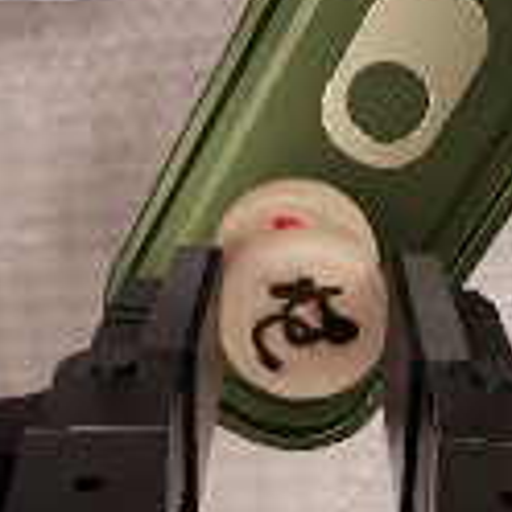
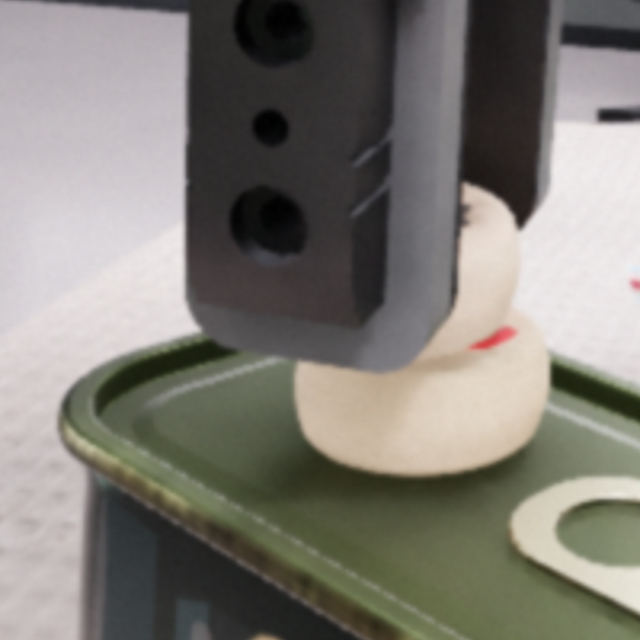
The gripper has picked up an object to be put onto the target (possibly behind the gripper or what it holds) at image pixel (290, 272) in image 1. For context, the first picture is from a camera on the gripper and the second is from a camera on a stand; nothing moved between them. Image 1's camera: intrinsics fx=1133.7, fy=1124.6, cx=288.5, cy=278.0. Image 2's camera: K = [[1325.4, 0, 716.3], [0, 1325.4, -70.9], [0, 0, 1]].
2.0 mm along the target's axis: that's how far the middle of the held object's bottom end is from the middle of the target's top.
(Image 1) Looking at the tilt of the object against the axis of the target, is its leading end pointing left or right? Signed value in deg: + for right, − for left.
-6
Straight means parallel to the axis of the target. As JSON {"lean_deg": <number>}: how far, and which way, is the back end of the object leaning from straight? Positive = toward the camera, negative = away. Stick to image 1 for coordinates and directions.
{"lean_deg": 3}
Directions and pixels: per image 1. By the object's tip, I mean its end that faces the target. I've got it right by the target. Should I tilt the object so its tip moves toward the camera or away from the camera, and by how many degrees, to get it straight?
Tip toward the camera, 3°
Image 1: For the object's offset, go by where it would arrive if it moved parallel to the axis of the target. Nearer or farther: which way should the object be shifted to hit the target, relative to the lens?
Nearer
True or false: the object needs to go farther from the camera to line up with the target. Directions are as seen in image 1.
False
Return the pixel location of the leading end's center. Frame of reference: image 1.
(303, 299)
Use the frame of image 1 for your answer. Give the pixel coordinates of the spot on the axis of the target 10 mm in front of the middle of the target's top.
(281, 299)
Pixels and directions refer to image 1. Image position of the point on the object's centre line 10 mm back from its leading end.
(303, 326)
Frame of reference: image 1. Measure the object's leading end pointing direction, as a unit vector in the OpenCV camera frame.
[0.02, -0.36, 0.93]
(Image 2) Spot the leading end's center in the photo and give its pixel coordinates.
(390, 310)
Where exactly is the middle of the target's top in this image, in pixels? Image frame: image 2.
(428, 326)
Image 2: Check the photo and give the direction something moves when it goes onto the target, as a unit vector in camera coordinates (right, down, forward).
[-0.09, 0.99, 0.06]
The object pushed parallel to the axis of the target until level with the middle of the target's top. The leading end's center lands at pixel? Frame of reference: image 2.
(388, 330)
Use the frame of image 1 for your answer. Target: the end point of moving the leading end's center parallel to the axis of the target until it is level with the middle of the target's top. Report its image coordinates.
(305, 294)
